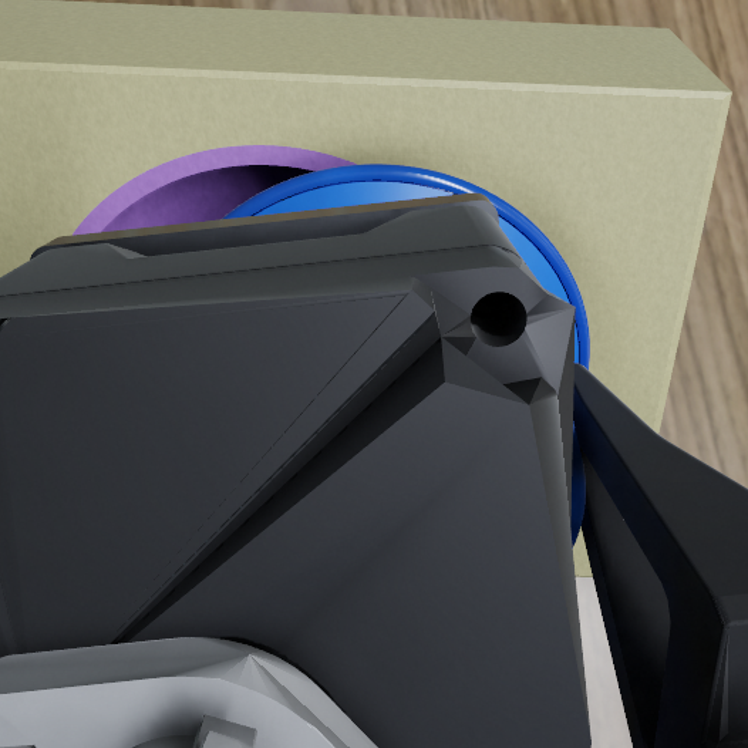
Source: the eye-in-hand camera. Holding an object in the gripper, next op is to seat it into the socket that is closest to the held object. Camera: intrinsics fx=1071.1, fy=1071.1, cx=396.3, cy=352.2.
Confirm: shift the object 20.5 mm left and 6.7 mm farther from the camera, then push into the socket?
Yes. It's already straight, so go ahead.
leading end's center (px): [374, 363]
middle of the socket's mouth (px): [270, 360]
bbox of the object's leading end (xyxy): [159, 161, 586, 529]
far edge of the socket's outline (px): [266, 520]
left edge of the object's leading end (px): [158, 352]
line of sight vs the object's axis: 32 deg
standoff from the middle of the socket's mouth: 10.1 mm
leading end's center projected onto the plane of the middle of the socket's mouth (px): [374, 337]
